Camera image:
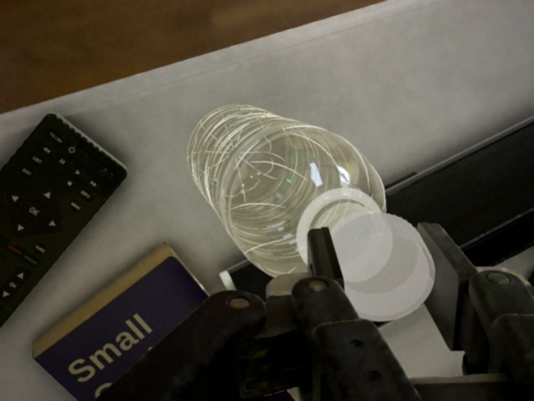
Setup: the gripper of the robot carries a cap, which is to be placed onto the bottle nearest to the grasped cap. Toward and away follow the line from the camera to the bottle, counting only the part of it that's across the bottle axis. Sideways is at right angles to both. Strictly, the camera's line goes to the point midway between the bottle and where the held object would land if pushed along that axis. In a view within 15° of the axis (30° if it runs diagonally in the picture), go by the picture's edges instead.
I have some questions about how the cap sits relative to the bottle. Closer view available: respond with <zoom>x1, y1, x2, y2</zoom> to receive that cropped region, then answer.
<zoom>290, 190, 440, 340</zoom>
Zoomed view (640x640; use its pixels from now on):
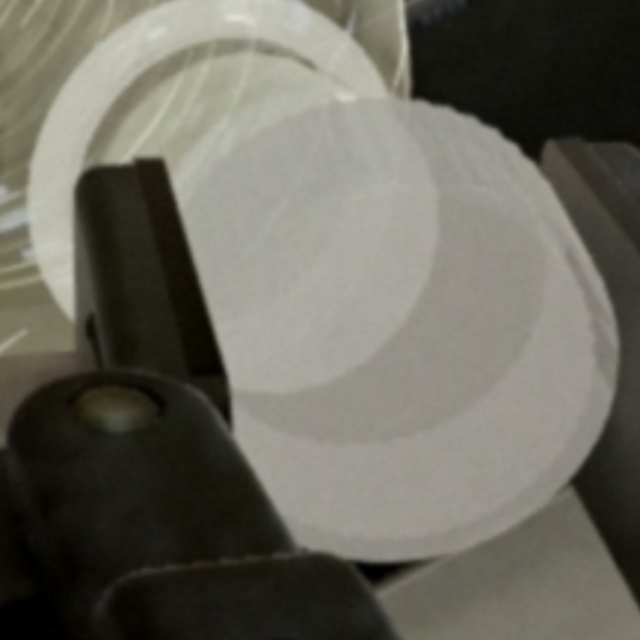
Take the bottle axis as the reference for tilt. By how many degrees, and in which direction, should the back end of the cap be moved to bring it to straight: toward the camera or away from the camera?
8°, away from the camera
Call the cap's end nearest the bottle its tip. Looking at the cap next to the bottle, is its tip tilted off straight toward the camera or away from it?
Its tip is tilted off away from the camera.
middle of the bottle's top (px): (295, 244)
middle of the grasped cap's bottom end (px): (364, 286)
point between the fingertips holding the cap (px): (344, 279)
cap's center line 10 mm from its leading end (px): (392, 356)
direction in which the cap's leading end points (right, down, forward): [0.00, -0.37, 0.93]
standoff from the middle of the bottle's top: 11 mm
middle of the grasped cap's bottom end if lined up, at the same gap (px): (359, 293)
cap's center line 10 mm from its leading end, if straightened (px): (432, 337)
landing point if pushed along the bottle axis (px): (299, 238)
